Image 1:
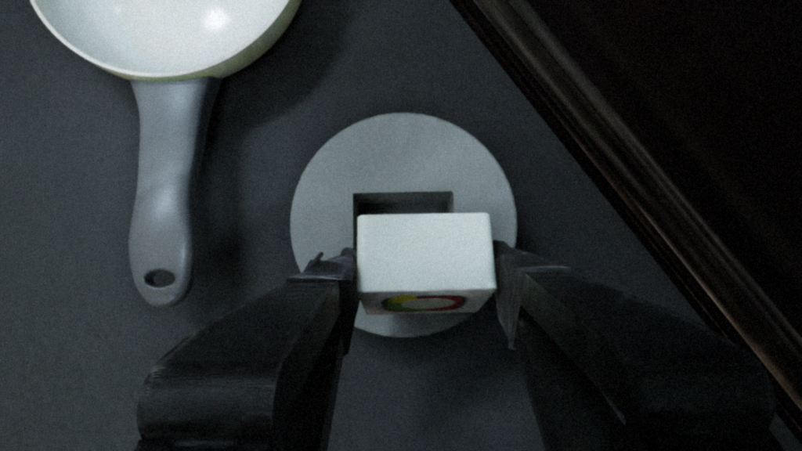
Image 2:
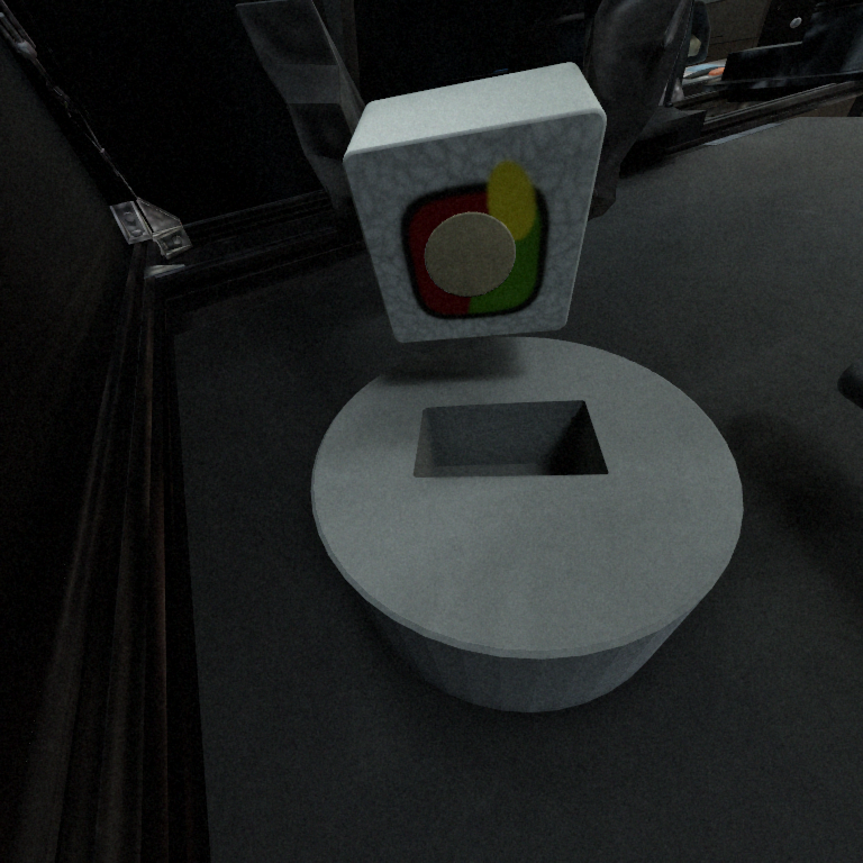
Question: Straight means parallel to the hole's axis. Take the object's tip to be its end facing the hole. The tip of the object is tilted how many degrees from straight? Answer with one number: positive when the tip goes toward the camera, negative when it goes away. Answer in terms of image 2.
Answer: -12°
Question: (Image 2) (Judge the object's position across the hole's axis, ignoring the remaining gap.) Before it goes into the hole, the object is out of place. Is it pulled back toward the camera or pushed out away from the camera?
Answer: Pushed out
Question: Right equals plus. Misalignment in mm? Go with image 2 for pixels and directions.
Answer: -5 mm
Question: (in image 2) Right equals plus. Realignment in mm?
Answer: 5 mm
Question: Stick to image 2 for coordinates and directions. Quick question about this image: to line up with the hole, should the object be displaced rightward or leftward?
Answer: It should be displaced rightward.
